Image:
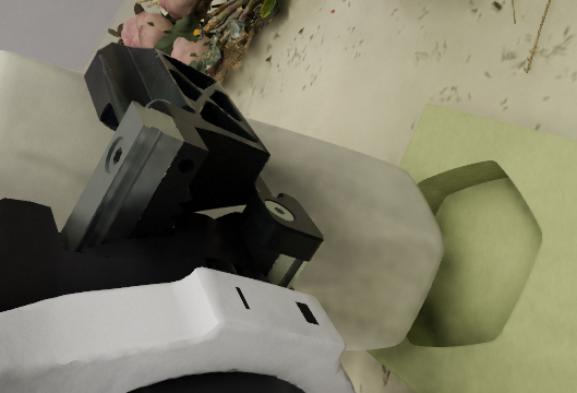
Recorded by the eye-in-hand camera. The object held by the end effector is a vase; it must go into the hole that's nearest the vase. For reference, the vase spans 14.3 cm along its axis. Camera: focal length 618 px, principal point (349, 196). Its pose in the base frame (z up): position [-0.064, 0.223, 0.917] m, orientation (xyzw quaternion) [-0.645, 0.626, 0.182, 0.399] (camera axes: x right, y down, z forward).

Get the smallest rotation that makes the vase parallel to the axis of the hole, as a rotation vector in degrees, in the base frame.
[-4, 1, 0]
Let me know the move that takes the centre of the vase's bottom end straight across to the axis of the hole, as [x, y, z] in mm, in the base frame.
[6.6, -24.8, 0.0]
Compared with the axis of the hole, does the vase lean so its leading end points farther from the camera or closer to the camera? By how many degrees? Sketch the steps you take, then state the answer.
If it were straight, the vase would be seen about 48° from end-on
It's seen about 44° from end-on
Its back end leans 48 - 44 = 4° closer to the camera, so its leading end points farther from the camera
=> 4 deg farther
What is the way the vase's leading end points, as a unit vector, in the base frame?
[0.01, 0.07, -1.00]
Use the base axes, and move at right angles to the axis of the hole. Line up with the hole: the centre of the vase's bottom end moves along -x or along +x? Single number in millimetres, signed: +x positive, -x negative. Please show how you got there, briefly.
Move down in the image ≈ -12.9 mm, along [-0.96, 0.26, 0.00]
Move farther from the camera ≈ -22.2 mm, along [0.26, 0.96, 0.00]
x: -12.9 × -0.96 + -22.2 × 0.26 = 6.6 mm
=> +6.6
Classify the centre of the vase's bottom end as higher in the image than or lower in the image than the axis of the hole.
Lower
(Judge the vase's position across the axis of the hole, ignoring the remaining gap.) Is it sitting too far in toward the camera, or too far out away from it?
Too far out away from it
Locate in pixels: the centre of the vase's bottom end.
(367, 260)
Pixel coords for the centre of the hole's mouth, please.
(452, 253)
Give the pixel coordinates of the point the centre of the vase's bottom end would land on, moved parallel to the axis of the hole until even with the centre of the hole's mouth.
(402, 271)
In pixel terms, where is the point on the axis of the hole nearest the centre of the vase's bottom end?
(417, 240)
